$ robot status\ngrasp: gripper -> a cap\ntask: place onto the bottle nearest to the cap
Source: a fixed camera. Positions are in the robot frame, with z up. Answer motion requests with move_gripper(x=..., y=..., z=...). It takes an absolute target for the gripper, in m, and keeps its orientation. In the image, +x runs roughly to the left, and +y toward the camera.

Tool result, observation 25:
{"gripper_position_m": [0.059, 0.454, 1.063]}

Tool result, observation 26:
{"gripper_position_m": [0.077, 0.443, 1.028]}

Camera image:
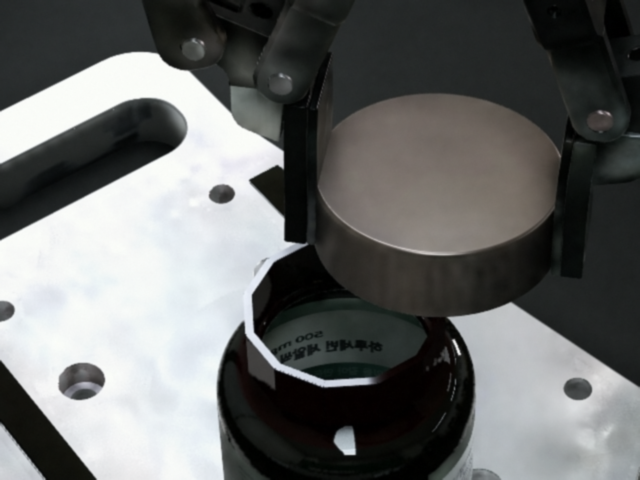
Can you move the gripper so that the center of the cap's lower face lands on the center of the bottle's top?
move_gripper(x=0.098, y=0.434, z=0.991)
